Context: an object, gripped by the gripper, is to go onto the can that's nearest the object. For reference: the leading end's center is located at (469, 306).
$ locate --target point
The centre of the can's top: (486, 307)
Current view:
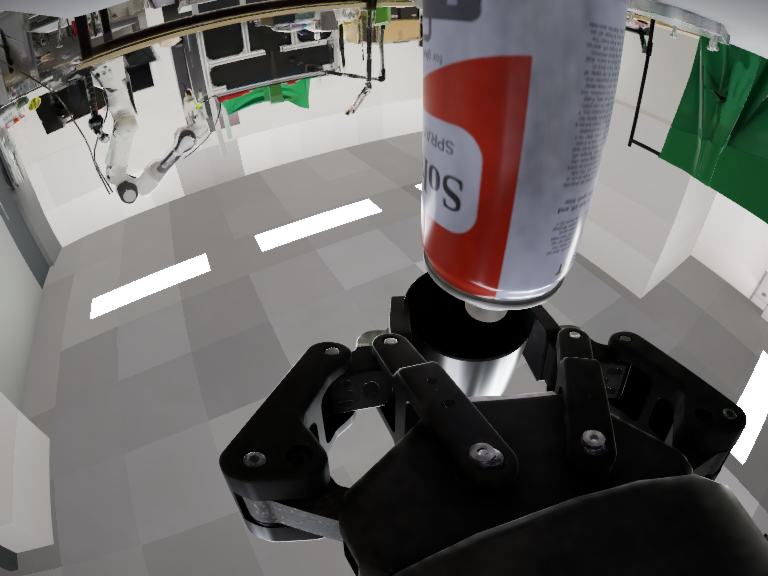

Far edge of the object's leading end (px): (477, 265)
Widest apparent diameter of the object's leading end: 131 px
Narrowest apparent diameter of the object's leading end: 95 px
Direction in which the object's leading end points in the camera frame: [-0.03, -0.72, -0.69]
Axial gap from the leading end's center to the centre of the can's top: 3.0 mm
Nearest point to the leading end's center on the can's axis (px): (485, 313)
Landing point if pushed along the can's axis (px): (470, 301)

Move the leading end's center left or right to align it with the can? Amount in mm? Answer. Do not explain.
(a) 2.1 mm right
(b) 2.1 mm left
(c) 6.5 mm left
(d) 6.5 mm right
d

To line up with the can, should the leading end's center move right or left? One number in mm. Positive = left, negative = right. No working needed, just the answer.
-6.5

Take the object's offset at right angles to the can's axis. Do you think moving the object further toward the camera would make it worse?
No

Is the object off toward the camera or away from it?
away

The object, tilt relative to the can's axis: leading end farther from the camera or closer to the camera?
Closer

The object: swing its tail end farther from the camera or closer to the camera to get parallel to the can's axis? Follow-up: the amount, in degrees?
2° closer
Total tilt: 2°
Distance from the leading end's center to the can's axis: 6.8 mm
